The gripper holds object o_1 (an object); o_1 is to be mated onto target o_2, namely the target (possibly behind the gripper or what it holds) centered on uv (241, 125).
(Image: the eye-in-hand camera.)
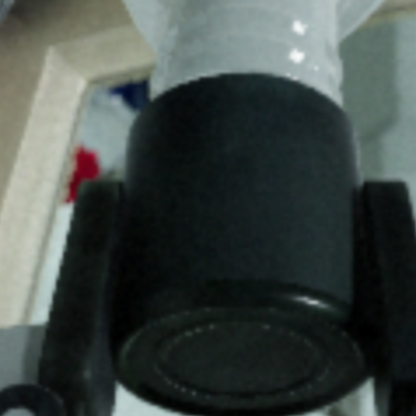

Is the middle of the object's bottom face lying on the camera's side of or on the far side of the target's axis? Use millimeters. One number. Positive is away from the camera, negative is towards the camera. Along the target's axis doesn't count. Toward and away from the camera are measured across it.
-1
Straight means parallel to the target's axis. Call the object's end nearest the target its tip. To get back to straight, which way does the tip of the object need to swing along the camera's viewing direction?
Toward the camera
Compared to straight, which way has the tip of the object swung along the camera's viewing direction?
Away from the camera
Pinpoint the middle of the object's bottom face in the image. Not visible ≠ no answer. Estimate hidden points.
[241, 147]
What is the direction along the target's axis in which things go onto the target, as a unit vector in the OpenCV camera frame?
[0.09, -0.71, 0.70]
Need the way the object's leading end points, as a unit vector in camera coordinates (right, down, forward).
[0.02, -0.67, 0.74]
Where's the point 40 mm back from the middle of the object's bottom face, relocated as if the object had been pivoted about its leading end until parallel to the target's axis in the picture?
[220, 367]
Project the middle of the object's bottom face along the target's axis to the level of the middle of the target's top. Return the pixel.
[243, 123]
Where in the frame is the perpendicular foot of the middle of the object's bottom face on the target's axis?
[239, 149]
